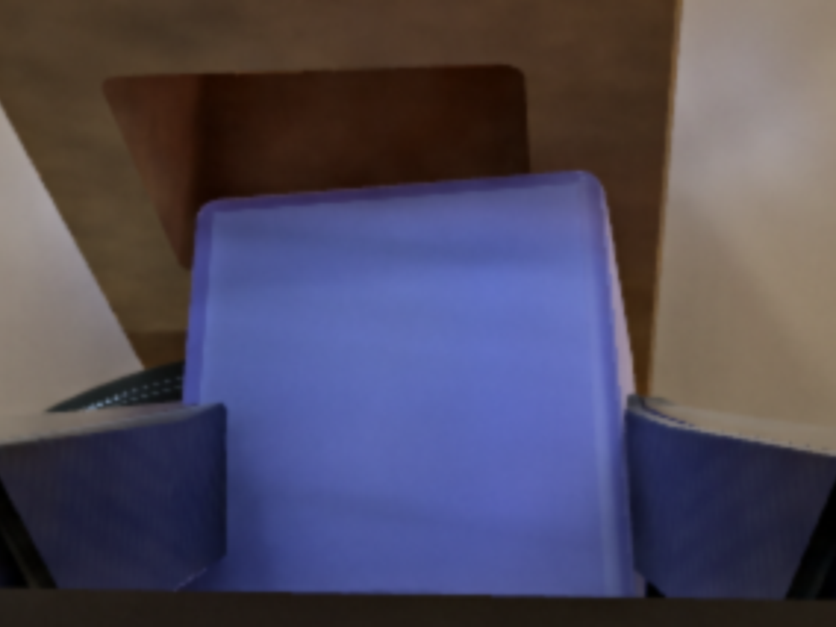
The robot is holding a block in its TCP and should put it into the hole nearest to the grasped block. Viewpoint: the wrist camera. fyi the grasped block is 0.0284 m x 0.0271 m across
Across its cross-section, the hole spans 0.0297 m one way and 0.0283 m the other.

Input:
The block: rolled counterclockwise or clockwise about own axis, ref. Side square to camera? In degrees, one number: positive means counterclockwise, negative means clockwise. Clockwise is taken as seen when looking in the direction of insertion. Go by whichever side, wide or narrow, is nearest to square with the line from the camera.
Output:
9
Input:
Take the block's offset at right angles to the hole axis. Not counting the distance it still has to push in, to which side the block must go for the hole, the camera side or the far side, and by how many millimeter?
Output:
To the camera side, 3.3 mm.
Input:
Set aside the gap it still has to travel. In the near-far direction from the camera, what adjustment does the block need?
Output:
Move it nearer the camera.
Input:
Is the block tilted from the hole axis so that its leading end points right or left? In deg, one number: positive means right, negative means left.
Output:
-1
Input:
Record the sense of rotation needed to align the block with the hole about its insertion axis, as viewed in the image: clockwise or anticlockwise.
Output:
clockwise
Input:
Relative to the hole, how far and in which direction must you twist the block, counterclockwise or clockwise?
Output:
Twist it 5° clockwise.
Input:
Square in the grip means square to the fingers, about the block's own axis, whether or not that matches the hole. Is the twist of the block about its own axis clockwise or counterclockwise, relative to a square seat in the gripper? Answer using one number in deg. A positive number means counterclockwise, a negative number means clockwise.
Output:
9
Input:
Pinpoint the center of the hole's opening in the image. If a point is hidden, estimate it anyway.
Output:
x=333, y=180
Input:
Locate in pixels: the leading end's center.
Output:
x=426, y=275
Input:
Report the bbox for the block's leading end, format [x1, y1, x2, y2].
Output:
[192, 159, 631, 367]
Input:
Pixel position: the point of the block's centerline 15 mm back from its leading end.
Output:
x=428, y=477
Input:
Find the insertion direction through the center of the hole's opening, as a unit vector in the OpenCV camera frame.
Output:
[0.06, -0.83, 0.56]
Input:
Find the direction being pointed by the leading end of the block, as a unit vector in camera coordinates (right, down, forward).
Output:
[0.05, -0.81, 0.58]
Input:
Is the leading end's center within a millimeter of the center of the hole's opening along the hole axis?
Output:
No
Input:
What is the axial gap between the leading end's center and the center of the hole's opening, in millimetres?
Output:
5.7
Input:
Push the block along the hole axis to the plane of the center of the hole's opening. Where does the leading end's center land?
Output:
x=427, y=205
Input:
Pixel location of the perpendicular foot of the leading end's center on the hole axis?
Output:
x=330, y=251
